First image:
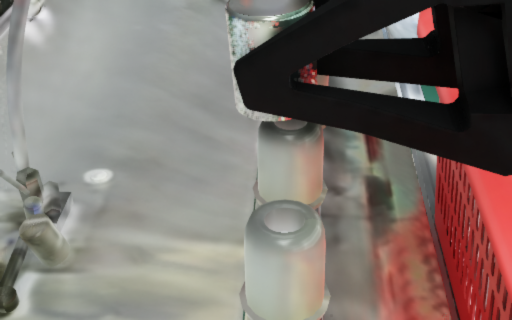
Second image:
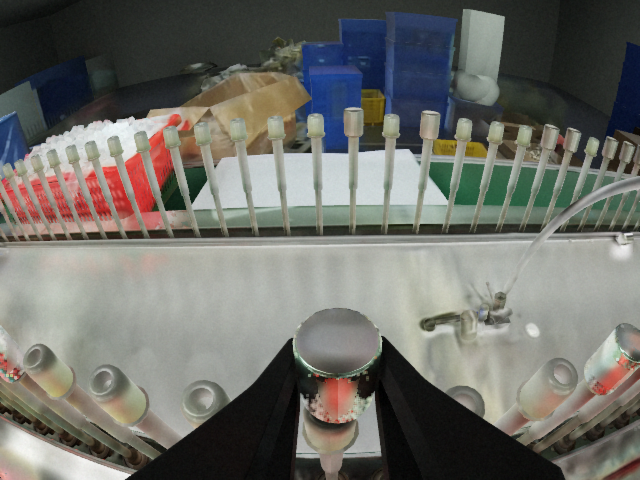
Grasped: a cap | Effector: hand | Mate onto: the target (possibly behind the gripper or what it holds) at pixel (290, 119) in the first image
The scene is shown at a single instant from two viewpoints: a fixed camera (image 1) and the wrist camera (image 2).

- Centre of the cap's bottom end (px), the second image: [337, 391]
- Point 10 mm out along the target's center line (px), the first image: [291, 90]
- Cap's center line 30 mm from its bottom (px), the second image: [337, 343]
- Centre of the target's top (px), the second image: [330, 408]
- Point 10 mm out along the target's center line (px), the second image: [329, 398]
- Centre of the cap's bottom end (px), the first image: [276, 100]
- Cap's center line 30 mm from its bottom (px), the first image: [269, 8]
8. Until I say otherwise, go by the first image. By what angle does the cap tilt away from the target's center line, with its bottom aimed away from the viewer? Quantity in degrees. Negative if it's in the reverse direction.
0
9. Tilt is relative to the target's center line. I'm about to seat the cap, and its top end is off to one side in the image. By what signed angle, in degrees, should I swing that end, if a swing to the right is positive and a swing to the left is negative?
4°
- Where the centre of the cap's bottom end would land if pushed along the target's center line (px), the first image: [276, 115]
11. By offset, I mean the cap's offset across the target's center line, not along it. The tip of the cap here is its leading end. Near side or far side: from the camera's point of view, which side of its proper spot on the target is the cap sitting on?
Far side
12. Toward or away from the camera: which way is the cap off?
Away from the camera
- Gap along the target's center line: 5.2 mm
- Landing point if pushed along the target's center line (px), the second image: [337, 396]
